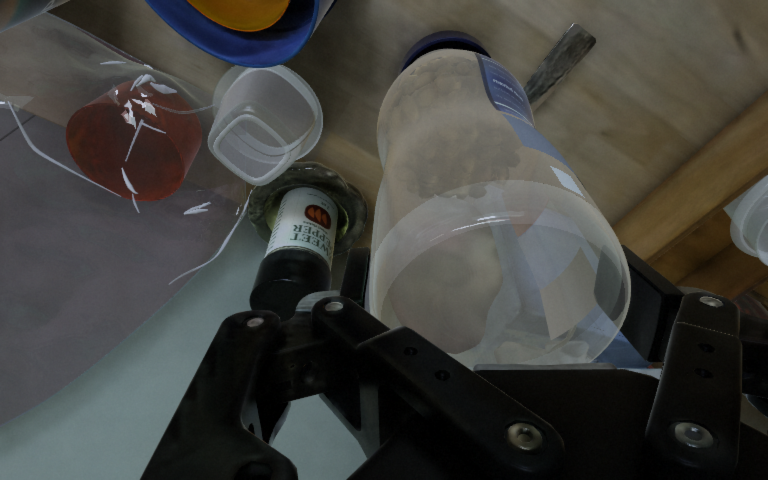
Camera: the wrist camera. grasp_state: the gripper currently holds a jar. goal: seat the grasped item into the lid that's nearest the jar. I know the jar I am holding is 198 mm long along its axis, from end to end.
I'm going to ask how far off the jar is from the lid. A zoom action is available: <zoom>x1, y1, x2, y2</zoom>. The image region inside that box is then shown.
<zoom>260, 0, 670, 410</zoom>
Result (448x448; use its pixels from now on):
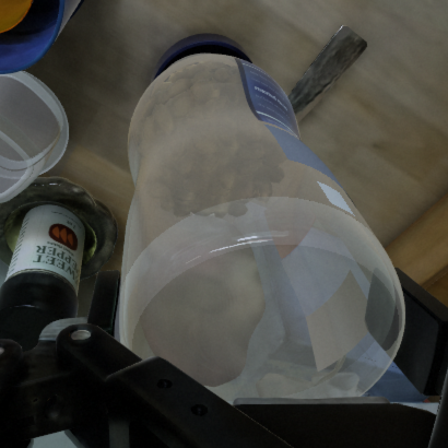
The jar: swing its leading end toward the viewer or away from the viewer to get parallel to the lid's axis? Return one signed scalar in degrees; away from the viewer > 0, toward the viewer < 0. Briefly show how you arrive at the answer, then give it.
If it were straight, the jar would be seen about 24° from end-on
It's seen about 21° from end-on
Its back end leans 24 - 21 = 3° toward the viewer, so its leading end points away from the viewer
Final answer: -3
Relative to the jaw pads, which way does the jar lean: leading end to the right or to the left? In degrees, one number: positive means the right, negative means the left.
0
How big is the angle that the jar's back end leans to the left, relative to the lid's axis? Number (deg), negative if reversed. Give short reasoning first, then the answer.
Leading end at (201, 107)
50 mm back along its center line: (209, 142)
If it were straight, that would be at (209, 146)
The difference has a component of 1.3 px to the right
At about 1.98 px/mm, that's 1.3 / 1.98 = 0.7 mm
Its back end leans asin(0.7 / 50) = 1° that way, so its leading end points to the left
Final answer: -1
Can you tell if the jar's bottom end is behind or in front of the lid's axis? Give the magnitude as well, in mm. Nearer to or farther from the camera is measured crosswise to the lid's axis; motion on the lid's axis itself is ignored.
behind, 0.8 mm
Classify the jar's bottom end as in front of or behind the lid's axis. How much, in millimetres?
behind, 0.8 mm
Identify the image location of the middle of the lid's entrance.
(204, 98)
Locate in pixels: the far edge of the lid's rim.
(214, 144)
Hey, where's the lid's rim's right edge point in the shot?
(256, 84)
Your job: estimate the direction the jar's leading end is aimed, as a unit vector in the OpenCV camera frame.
[0.02, -0.61, 0.79]
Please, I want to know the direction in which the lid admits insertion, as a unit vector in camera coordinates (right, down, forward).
[0.02, -0.65, 0.76]
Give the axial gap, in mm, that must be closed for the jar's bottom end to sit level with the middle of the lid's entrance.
8.9 mm
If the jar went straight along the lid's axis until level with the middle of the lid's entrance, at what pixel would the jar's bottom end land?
(199, 101)
